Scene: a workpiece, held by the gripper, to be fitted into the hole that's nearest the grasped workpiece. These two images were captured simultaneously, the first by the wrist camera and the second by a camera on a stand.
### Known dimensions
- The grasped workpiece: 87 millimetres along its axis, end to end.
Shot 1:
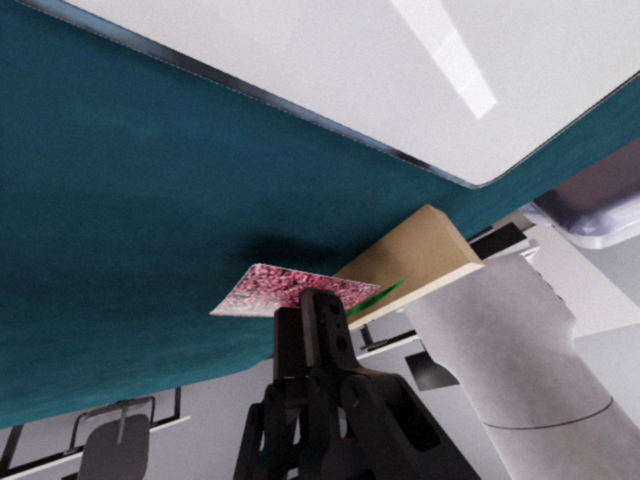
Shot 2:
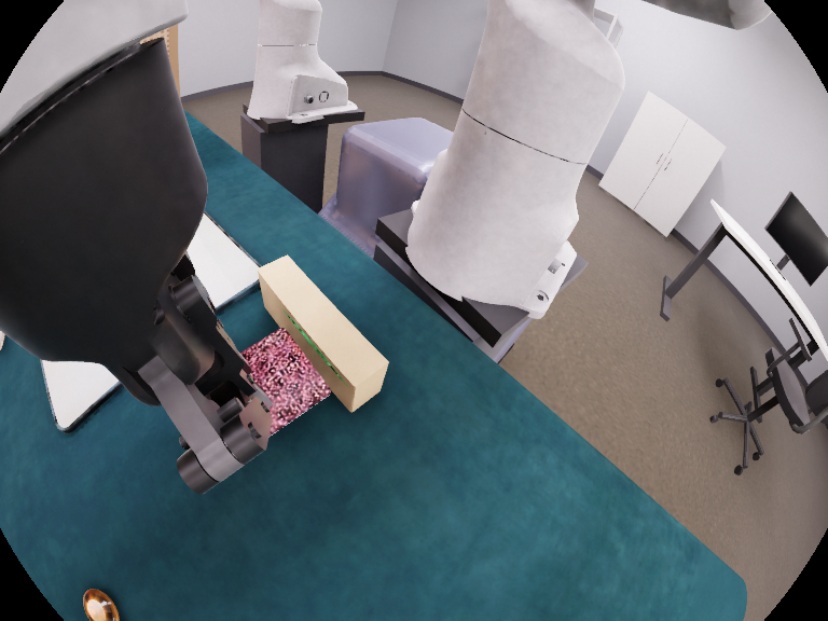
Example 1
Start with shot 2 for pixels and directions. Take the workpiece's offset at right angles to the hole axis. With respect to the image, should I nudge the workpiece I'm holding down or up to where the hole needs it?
up

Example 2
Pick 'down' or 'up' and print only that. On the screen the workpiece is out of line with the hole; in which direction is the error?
down

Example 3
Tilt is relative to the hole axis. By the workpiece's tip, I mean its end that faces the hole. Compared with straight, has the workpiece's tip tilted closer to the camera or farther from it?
Closer to the camera.

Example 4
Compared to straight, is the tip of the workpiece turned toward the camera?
Yes
